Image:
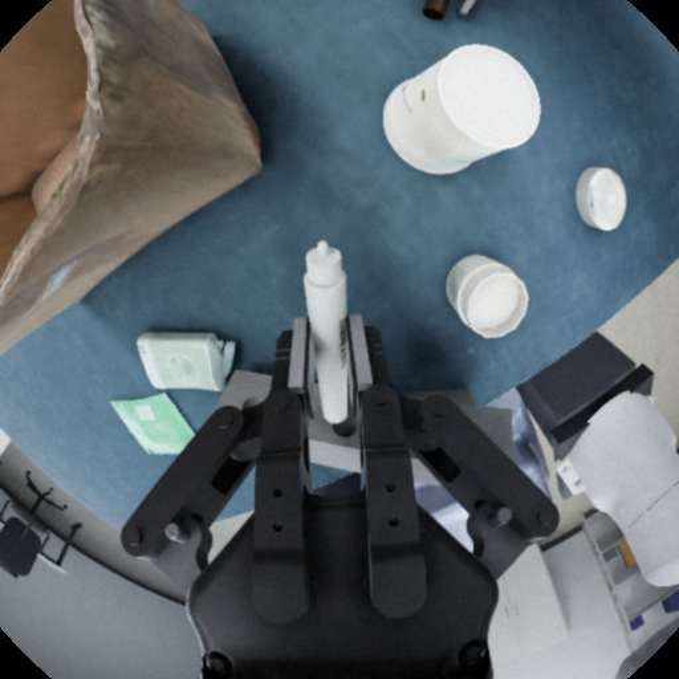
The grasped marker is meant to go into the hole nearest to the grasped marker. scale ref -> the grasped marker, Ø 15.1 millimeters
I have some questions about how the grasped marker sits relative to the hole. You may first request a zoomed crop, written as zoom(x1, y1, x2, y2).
zoom(270, 370, 410, 510)
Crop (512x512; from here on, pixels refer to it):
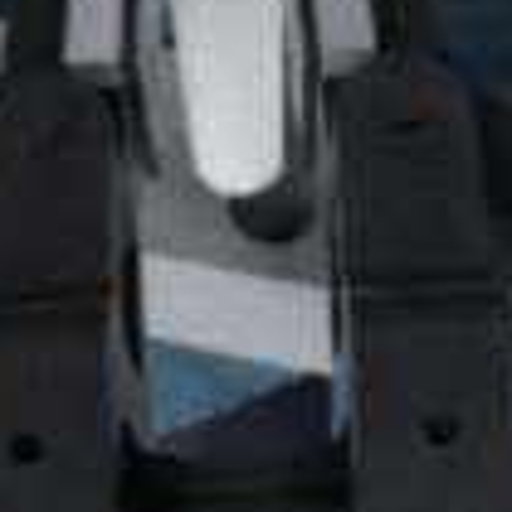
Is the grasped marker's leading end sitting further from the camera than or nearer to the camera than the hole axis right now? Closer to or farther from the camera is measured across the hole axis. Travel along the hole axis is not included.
Further
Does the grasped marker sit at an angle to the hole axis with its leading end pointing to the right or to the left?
Left
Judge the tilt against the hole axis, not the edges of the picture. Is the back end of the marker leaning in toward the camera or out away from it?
toward
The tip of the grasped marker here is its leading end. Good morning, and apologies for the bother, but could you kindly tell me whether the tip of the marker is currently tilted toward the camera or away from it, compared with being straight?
Away
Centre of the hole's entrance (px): (275, 201)
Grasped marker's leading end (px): (238, 156)
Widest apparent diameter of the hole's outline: 96 px
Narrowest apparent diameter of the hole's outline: 82 px
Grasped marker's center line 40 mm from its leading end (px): (228, 30)
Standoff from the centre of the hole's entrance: 10 mm
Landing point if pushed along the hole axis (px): (246, 182)
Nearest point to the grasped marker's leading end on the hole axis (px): (268, 176)
